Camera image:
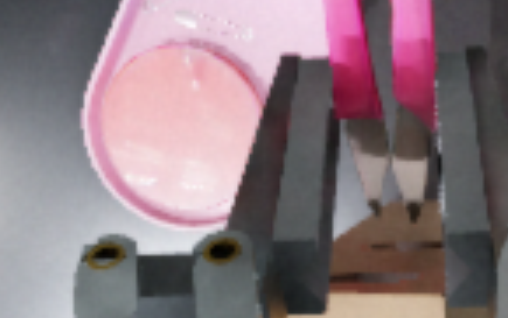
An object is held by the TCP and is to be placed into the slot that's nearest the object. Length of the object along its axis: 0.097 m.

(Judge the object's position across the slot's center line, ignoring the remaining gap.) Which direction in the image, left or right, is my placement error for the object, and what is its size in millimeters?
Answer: Left, 2 mm

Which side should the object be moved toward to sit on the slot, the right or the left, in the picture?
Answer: right

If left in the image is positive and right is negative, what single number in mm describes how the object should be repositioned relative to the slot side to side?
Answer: -2 mm

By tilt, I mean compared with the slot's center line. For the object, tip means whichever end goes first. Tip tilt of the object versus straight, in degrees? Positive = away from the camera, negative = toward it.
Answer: +26.0°
